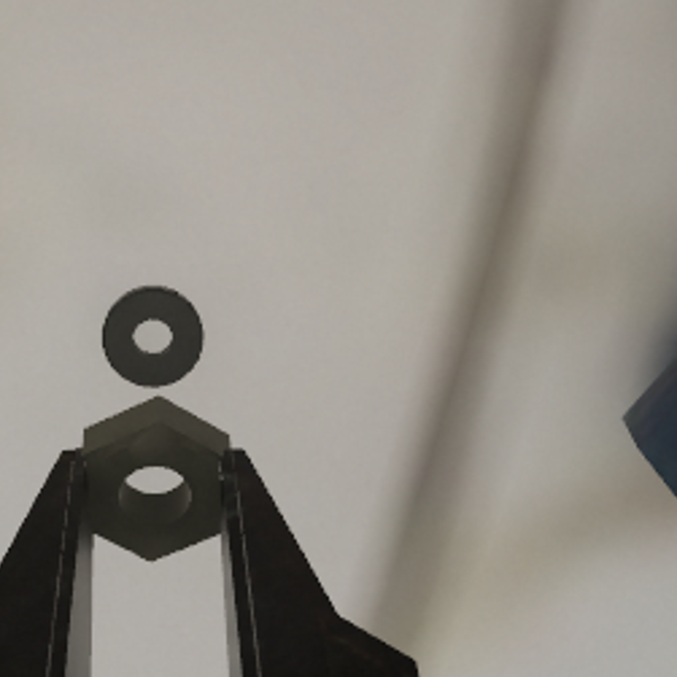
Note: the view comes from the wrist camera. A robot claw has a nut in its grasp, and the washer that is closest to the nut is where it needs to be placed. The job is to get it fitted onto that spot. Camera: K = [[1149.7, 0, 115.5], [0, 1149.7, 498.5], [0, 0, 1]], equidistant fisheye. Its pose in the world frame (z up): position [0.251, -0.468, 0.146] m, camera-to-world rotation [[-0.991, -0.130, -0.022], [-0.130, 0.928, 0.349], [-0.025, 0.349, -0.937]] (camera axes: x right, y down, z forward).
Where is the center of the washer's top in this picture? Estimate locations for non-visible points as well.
(152, 339)
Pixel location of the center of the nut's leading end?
(154, 462)
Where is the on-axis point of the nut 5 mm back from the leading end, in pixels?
(154, 490)
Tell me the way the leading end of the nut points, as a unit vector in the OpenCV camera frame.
[0.02, -0.57, 0.82]
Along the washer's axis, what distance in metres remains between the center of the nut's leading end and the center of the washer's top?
Unclear from nearly end-on: about 0.0310 to 0.0460 m. A side view would help.
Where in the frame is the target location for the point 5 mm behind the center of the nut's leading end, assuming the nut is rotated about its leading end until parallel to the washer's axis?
(154, 479)
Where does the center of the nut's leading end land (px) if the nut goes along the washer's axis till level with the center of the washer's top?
(152, 373)
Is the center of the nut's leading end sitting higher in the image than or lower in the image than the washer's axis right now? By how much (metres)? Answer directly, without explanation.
lower, 0.0045 m
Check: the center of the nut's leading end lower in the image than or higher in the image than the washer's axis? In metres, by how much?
lower, 0.0045 m
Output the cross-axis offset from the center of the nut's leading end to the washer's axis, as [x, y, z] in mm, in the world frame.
[0.6, -4.5, 0.0]
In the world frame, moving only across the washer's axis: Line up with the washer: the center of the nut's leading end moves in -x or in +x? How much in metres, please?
+x, 0.0006 m
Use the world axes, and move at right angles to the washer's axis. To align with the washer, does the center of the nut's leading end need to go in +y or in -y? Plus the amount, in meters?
-y, 0.0045 m
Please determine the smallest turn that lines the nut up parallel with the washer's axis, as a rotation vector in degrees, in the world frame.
[14, 2, 0]
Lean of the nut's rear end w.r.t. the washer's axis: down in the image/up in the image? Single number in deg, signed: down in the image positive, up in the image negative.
14
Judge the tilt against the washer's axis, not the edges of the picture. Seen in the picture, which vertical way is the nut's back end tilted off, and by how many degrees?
Down, 14°
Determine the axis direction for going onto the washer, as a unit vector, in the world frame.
[0.00, 0.00, -1.00]
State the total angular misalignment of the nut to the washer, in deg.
14°
